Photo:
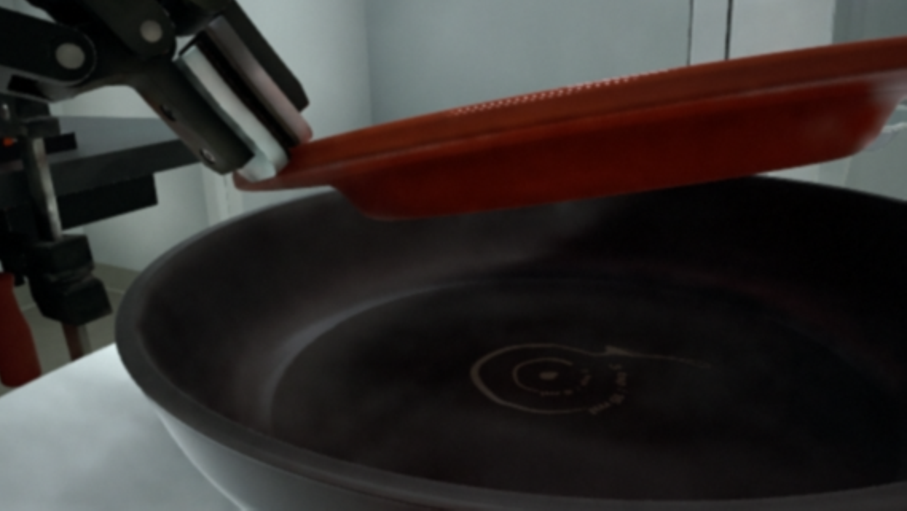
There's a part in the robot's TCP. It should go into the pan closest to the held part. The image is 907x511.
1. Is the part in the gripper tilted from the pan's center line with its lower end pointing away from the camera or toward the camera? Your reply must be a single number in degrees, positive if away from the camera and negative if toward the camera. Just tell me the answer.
-11
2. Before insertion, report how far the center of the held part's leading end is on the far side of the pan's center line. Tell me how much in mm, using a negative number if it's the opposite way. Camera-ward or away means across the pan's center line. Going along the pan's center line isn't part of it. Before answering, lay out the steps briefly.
Lower end at (595, 189), pan at (558, 246)
Gap along the axis ≈ 20.3 mm
Pushed straight in, it lands at (594, 241)
Its miss has a component of 5.5 px away from the camera
Scale that way ≈ 0.77 px/mm
Offset = 5.5 / 0.77 = 7.1 mm
Answer: +7.1
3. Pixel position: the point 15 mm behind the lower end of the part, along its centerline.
(589, 149)
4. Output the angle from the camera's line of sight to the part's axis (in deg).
88
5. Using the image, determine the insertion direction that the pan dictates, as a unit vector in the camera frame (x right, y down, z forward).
[0.06, 0.96, 0.26]
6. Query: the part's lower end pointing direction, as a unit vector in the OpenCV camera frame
[0.15, 0.99, 0.04]
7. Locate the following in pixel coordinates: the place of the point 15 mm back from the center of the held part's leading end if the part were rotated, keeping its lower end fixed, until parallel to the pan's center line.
(595, 149)
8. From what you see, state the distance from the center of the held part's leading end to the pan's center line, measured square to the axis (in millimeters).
15.0
